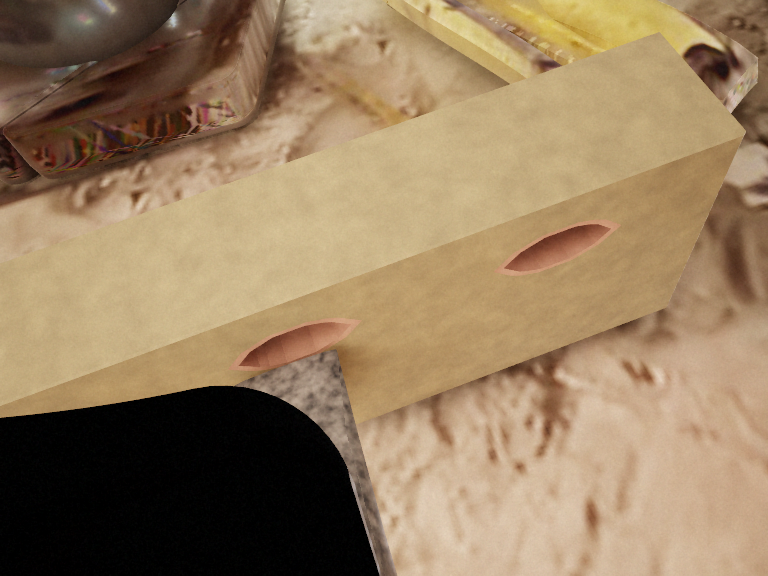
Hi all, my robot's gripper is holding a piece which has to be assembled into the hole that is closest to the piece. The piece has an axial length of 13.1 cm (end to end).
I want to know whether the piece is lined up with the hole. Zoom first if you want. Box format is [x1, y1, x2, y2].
[180, 240, 400, 460]
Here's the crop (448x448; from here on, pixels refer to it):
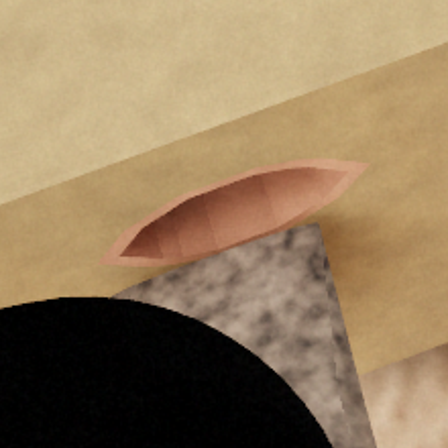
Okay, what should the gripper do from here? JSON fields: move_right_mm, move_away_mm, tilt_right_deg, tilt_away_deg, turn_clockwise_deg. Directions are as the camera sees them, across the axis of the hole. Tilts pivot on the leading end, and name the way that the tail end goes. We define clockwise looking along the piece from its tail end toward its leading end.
{"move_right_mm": 3.5, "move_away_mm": -5.1, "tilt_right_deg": 1, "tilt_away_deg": 2, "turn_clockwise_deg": 0}
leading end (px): (214, 259)
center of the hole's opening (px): (234, 213)
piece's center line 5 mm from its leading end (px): (224, 298)
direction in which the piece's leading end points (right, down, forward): [-0.31, -0.78, 0.55]
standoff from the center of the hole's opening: 1.8 mm
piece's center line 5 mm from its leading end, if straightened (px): (225, 298)
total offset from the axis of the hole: 6.2 mm
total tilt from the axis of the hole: 2.1 degrees
